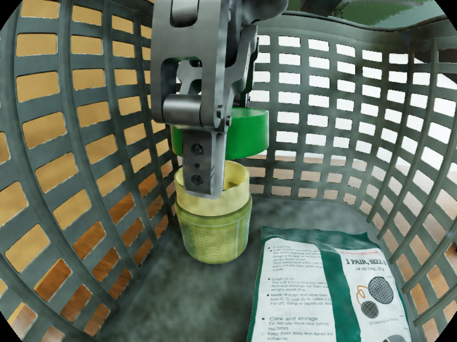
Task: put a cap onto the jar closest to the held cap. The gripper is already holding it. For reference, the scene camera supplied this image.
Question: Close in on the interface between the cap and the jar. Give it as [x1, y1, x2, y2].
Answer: [160, 110, 340, 290]
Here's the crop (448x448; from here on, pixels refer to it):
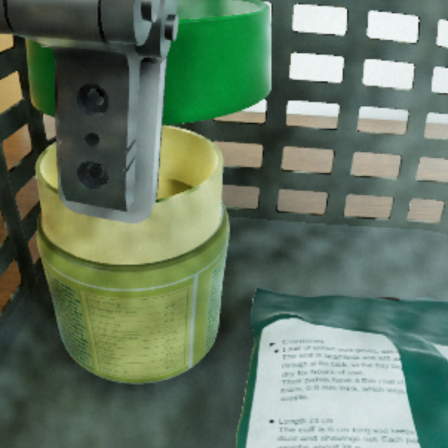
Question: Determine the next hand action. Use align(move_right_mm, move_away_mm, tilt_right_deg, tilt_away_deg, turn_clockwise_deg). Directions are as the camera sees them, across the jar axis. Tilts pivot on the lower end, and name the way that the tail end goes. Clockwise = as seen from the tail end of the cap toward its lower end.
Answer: align(-7.5, 9.2, 2, 0, 0)
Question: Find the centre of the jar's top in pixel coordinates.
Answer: (128, 157)
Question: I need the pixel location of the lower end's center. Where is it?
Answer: (150, 83)
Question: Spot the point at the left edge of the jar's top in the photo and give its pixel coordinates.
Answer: (35, 160)
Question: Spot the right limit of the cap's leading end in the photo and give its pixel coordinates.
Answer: (266, 78)
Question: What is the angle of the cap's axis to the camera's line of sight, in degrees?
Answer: 74°
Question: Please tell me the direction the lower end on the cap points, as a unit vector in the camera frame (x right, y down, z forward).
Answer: [0.04, 0.91, 0.42]
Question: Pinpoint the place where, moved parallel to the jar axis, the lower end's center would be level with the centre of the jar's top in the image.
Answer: (152, 168)
